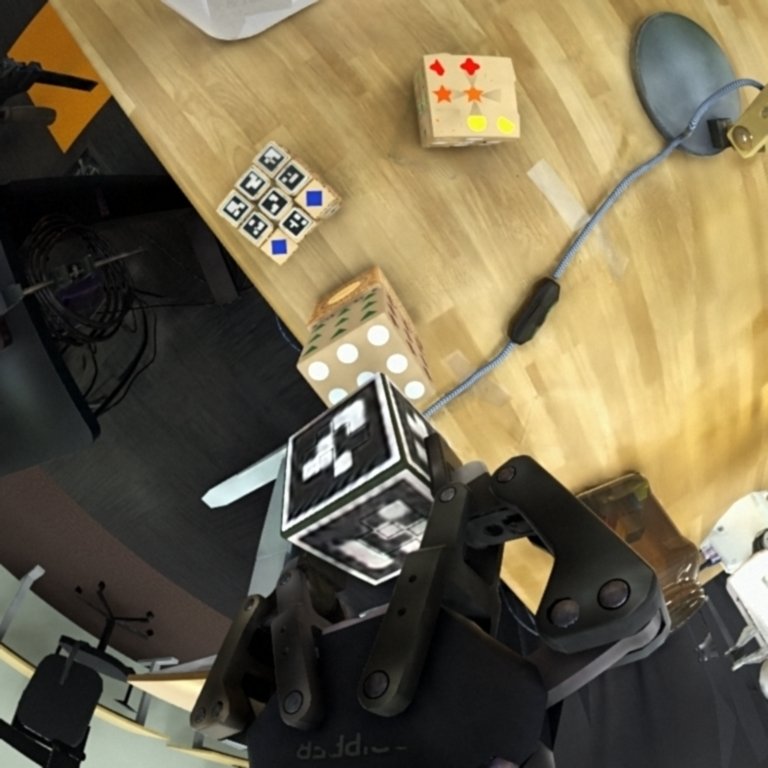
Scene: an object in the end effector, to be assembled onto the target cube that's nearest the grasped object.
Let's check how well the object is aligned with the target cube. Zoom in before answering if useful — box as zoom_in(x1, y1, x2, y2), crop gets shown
zoom_in(110, 300, 440, 630)
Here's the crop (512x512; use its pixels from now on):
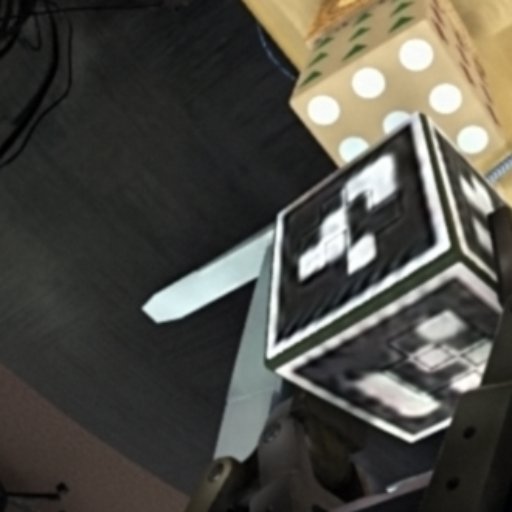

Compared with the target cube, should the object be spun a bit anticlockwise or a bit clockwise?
clockwise

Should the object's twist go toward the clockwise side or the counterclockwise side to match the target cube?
clockwise

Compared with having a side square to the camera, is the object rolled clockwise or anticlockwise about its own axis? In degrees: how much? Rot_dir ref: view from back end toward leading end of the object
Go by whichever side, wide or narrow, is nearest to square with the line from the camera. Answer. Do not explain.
anticlockwise, 32°

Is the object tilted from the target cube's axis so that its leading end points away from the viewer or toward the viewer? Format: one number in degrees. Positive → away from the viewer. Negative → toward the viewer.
-5

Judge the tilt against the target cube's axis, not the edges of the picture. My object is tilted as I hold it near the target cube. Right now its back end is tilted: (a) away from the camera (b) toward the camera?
a

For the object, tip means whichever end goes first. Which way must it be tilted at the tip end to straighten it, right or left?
right

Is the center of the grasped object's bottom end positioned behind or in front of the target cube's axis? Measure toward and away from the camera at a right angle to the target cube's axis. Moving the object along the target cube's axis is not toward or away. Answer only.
behind

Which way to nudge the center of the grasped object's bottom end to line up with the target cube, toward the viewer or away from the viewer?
toward
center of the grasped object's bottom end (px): (402, 218)
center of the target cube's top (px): (399, 126)
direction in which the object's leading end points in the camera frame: [-0.13, -0.54, 0.83]
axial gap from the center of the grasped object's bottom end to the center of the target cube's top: 36.2 mm
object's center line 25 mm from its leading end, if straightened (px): (402, 273)
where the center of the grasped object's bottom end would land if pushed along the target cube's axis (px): (401, 157)
